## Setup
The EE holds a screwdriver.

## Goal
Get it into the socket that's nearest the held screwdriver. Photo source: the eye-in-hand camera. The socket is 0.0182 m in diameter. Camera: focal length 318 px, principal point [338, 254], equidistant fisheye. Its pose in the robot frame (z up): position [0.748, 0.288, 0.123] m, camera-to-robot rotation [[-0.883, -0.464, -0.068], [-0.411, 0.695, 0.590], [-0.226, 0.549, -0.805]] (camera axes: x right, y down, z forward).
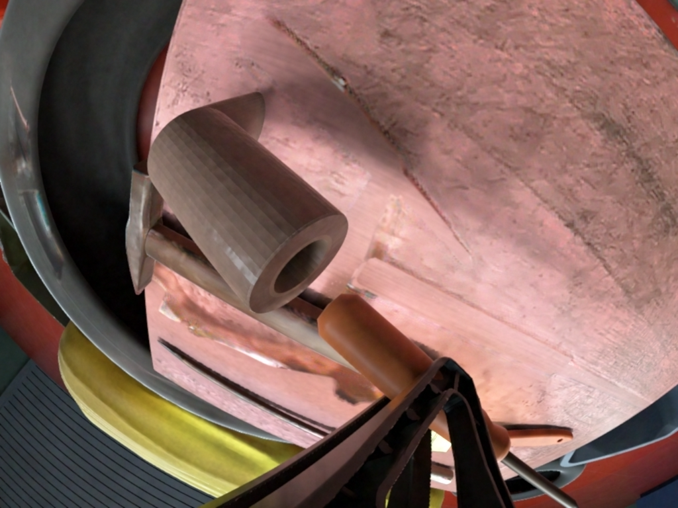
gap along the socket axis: 9.0 mm
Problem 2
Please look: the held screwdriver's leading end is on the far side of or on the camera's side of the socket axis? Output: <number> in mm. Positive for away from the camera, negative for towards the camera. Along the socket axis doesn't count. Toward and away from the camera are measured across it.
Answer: 12.5
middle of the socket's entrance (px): [301, 267]
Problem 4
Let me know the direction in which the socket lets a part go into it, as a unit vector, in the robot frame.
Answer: [0.90, 0.00, -0.43]
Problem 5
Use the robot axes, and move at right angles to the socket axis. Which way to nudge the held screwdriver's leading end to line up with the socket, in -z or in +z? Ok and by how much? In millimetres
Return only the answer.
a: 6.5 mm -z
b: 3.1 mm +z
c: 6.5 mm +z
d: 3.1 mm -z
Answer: c
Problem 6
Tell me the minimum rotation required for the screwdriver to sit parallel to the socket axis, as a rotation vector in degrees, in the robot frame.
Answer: [3, 11, 7]
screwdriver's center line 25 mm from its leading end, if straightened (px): [391, 367]
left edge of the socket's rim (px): [276, 292]
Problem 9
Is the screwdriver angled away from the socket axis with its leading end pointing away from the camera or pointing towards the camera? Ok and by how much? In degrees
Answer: 13.0° towards
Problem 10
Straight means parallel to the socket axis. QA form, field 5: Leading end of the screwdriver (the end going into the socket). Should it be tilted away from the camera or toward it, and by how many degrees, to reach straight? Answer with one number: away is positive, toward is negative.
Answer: 13.0°
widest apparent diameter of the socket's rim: 72 px
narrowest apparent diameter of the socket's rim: 25 px
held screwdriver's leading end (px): [327, 305]
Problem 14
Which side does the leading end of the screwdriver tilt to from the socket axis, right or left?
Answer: left
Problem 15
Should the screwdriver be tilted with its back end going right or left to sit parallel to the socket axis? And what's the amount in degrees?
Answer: 2.4° left
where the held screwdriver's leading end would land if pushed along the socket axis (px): [306, 283]
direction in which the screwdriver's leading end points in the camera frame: [-0.74, -0.67, 0.06]
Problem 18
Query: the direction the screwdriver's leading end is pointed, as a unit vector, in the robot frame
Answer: [0.96, -0.13, -0.25]
